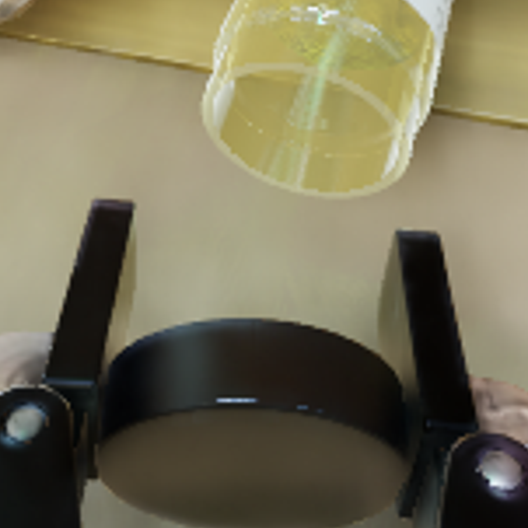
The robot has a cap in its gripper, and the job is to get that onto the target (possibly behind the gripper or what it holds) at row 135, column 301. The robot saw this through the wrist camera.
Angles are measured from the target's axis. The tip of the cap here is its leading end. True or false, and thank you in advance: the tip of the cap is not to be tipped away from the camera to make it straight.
True
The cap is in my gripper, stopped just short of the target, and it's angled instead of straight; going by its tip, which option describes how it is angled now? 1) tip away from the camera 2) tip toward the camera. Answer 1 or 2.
1
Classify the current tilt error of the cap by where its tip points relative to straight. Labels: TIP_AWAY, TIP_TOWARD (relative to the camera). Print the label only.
TIP_AWAY
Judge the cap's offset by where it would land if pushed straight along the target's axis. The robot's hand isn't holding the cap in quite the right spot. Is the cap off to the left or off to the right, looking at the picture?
It's off to the right.
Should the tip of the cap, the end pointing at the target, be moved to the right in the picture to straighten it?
Yes
